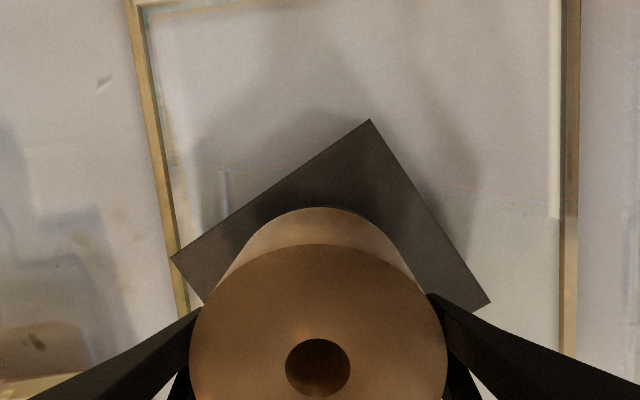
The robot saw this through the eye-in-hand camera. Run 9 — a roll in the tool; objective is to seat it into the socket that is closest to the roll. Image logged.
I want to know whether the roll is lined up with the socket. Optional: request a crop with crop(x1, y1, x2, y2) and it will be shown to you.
crop(150, 90, 460, 400)
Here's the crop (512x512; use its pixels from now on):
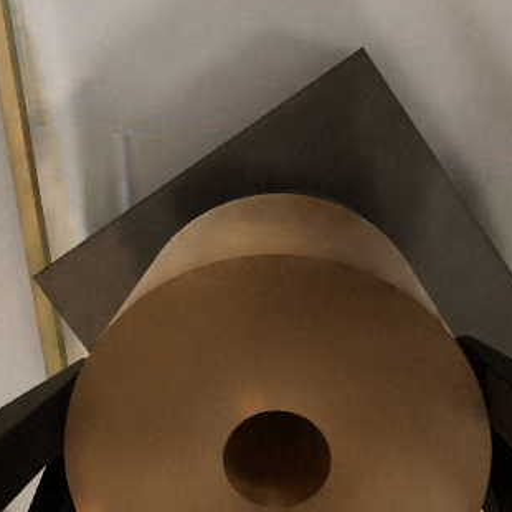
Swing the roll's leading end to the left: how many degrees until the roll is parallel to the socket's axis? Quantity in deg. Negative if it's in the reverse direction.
-4
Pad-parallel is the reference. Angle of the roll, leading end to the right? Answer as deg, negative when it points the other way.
0
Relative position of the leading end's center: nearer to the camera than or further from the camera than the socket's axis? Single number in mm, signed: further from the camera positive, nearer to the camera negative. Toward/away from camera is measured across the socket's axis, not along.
-4
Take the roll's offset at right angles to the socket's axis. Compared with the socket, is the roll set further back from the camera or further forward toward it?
Further forward
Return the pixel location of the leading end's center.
(280, 335)
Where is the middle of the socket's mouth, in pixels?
(284, 313)
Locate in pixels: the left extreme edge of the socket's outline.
(160, 287)
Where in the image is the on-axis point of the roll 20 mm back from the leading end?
(279, 376)
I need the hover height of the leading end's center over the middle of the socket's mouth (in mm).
23
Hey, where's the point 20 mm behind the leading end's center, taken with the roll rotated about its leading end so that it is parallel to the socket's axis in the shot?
(271, 376)
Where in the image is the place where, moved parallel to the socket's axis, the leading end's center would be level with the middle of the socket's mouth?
(287, 300)
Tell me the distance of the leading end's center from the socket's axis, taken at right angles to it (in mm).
4
